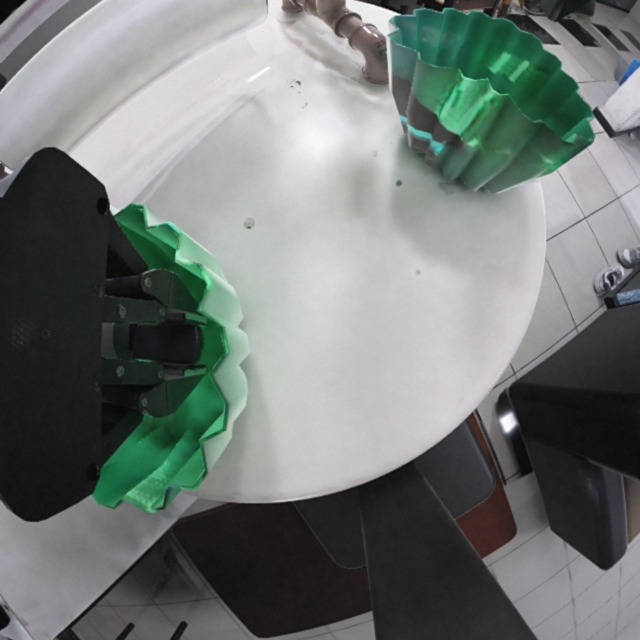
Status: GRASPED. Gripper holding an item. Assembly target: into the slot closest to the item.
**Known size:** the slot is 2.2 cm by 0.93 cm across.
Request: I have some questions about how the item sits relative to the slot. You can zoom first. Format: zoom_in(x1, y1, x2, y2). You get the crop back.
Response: zoom_in(110, 270, 260, 420)
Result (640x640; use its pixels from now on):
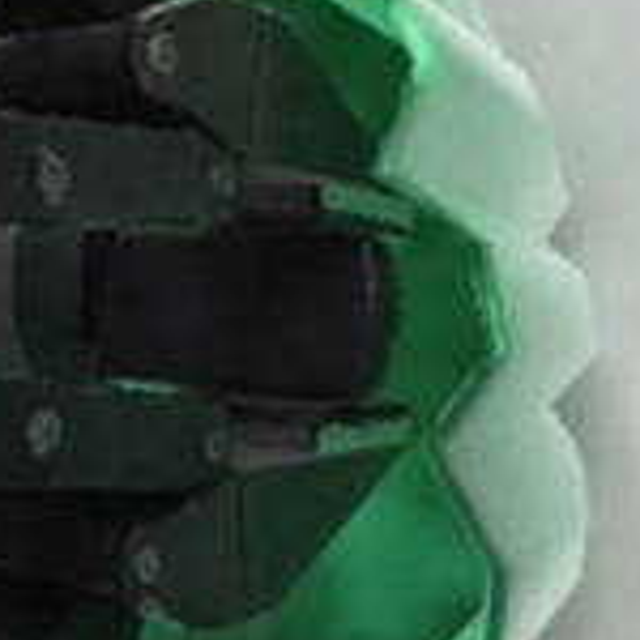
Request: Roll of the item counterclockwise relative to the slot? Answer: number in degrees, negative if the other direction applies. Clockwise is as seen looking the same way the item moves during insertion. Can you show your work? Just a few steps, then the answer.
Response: Across its leading end, its midline runs from [104, 380] to [131, 235]
Matched to the slot, that would run from [116, 382] to [120, 232]
So it's rolled about 13° clockwise
=> -13
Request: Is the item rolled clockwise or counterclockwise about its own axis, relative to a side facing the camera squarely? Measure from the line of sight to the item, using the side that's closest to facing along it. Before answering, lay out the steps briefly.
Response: Across its leading end, its midline runs from [104, 380] to [131, 235]
Square to the camera, that would run from [115, 382] to [121, 232]
So it's rolled about 12° clockwise
=> Clockwise
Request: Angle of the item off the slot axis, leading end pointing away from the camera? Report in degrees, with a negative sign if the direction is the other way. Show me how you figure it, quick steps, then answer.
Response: If it were straight, the item would be seen about 54° from end-on
It's seen about 43° from end-on
Its back end leans 54 - 43 = 11° toward the camera, so its leading end points away from the camera
=> 11
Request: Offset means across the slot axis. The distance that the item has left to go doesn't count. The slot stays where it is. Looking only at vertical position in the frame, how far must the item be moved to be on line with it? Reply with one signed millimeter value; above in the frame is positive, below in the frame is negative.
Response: +4.5 mm
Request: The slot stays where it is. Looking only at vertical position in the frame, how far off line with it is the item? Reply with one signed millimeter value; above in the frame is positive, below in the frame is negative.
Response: -4.5 mm
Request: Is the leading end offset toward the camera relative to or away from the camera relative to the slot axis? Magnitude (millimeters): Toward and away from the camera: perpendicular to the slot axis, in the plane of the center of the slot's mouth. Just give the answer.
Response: Away, 0.5 mm
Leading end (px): [117, 307]
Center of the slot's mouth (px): [102, 271]
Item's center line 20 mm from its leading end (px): [227, 313]
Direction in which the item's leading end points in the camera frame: [-0.97, 0.00, 0.24]
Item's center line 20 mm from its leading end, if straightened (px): [245, 315]
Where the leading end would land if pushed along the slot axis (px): [102, 306]
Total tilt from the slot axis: 11°
